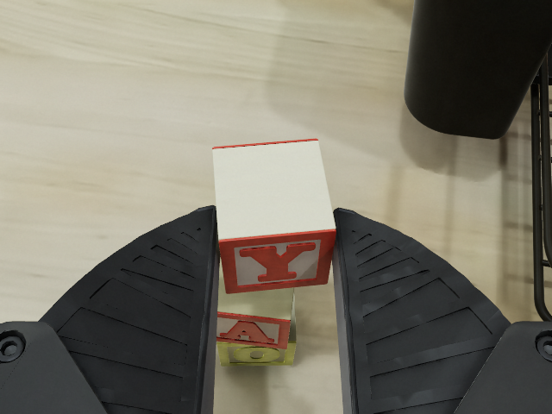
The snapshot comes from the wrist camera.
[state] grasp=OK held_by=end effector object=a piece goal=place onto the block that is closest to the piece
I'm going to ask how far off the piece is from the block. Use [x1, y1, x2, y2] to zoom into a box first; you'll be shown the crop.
[100, 144, 370, 414]
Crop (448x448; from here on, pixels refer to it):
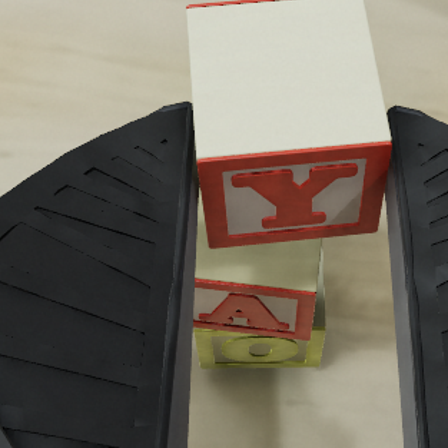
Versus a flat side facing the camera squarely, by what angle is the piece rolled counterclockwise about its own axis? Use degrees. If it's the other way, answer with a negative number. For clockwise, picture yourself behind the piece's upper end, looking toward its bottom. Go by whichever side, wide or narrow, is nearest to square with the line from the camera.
6
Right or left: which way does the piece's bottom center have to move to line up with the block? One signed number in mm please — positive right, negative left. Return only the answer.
-6.0
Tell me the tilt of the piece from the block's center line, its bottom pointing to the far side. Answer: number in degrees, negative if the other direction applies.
-4
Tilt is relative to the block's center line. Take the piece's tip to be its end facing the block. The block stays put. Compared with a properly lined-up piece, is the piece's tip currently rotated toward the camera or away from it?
The tip is rotated 4° toward the camera.
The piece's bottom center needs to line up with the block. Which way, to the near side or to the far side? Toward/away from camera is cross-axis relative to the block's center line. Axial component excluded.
Far side
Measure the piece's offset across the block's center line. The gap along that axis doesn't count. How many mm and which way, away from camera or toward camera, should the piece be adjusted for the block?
1.7 mm away from the camera.
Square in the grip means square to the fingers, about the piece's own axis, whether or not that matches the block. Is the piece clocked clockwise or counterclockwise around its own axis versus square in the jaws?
Counterclockwise
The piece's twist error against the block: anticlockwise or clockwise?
The twist error is anticlockwise.
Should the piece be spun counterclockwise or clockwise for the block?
Clockwise
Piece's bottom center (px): [284, 166]
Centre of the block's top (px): [252, 216]
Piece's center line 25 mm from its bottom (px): [284, 86]
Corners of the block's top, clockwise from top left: [191, 142], [331, 158], [317, 296], [166, 279]
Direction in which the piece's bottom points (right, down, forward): [-0.01, 0.56, 0.83]
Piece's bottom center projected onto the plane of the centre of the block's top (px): [281, 224]
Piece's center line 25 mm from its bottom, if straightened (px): [287, 94]
